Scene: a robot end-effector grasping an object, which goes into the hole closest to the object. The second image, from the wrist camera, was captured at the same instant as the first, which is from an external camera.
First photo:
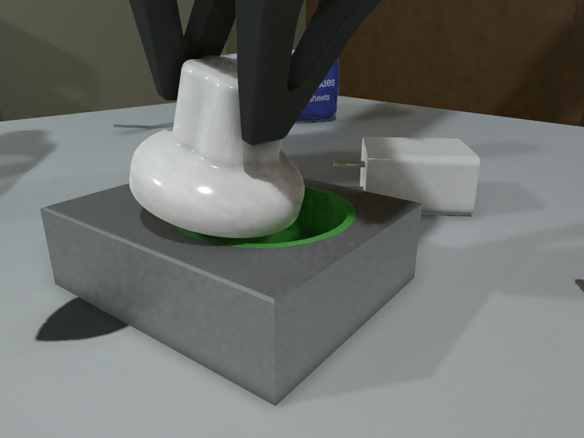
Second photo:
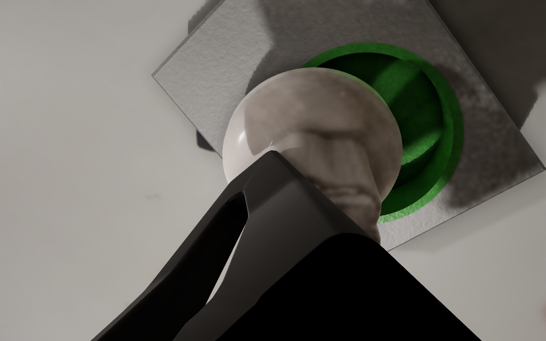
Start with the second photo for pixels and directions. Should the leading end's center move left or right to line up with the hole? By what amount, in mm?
13.5 mm right
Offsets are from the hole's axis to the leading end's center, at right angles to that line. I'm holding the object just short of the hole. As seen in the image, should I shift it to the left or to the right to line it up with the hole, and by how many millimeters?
To the right, 13.5 mm
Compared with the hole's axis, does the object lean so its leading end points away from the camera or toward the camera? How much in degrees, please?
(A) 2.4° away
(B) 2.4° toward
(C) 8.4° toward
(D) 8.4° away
C
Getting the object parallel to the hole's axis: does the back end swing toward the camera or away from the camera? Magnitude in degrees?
8.4° toward
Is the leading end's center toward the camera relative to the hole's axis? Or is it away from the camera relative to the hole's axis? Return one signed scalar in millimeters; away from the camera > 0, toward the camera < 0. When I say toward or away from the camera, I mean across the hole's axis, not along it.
4.6
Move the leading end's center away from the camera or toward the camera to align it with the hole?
Toward
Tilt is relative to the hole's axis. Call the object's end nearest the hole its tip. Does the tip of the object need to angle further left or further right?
Further right
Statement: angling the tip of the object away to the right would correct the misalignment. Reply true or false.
true
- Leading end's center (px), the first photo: [217, 191]
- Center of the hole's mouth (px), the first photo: [264, 209]
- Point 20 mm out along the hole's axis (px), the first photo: [262, 146]
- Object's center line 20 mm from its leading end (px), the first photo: [229, 129]
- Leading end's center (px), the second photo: [310, 150]
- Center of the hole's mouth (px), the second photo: [360, 141]
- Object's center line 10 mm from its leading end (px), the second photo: [311, 168]
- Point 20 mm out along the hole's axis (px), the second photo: [357, 164]
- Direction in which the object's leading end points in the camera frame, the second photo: [0.03, -0.54, 0.84]
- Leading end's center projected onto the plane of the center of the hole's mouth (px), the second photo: [313, 143]
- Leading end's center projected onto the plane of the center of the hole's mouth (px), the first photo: [218, 214]
